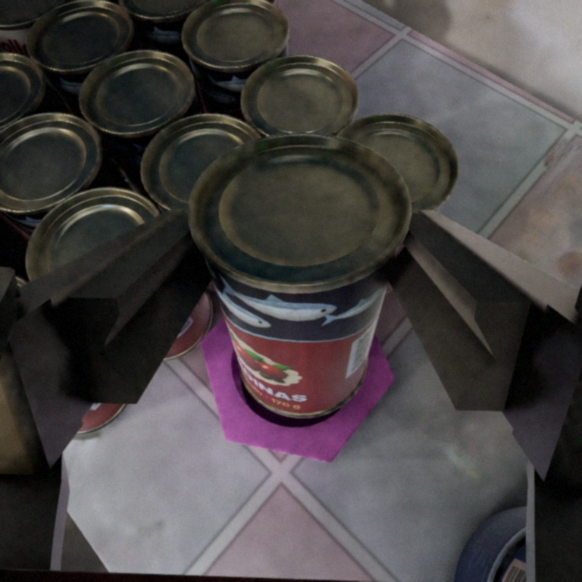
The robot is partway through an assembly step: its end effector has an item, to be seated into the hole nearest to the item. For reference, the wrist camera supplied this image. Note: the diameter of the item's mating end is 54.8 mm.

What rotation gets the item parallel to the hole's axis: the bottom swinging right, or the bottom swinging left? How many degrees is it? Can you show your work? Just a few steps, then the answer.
Bottom at [302, 354]
50 mm back along its center line: [300, 286]
If it were straight, that would be at [304, 316]
The difference has a component of 3.3 px left
At about 3.15 px/mm, that's 3.3 / 3.15 = 1.0 mm
Its top leans asin(1.0 / 50) = 1° that way, so its bottom points right
So: 1° left
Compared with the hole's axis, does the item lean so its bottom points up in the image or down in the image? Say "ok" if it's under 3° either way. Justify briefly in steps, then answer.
Bottom at [302, 354]
50 mm back along its center line: [300, 286]
If it were straight, that would be at [304, 316]
The difference has a component of 31.5 px up in the image
At about 2.93 px/mm, that's 31.5 / 2.93 = 10.8 mm
Its top leans asin(10.8 / 50) = 12° that way, so its bottom points down in the image
So: Down
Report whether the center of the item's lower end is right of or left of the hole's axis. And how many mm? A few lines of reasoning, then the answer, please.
Bottom at [302, 354], hole at [295, 359]
Gap along the axis ≈ 9.4 mm
Pushed straight in, it lands at [302, 359]
Its miss has a component of 6.7 px right
Scale that way ≈ 2.23 px/mm
Offset = 6.7 / 2.23 = 3.0 mm
So: 3.0 mm right
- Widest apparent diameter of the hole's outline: 128 px
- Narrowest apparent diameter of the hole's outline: 126 px
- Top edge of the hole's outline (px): [295, 299]
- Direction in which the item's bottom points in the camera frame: [0.03, 0.58, 0.82]
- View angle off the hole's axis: 13°
